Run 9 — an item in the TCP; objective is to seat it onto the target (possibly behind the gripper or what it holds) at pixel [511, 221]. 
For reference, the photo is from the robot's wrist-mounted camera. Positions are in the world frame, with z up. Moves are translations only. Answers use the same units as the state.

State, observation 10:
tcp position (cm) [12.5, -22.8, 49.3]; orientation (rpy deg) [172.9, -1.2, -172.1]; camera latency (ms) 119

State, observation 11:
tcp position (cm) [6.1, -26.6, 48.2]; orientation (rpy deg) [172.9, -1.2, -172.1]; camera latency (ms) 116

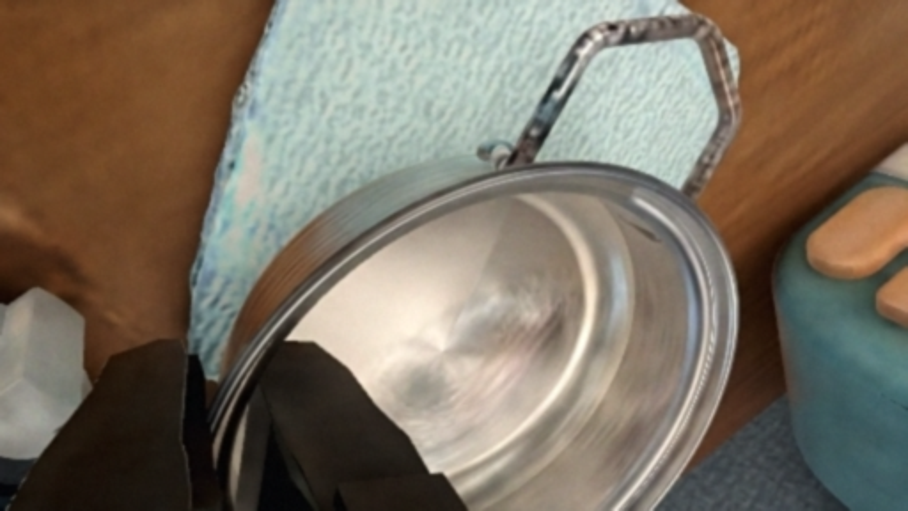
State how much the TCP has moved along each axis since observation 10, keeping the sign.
[-6.4, -3.8, -1.1]

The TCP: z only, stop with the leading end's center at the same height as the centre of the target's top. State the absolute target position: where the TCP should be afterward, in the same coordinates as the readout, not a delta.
[6.1, -26.6, 46.6]

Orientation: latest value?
[172.9, -1.2, -172.1]
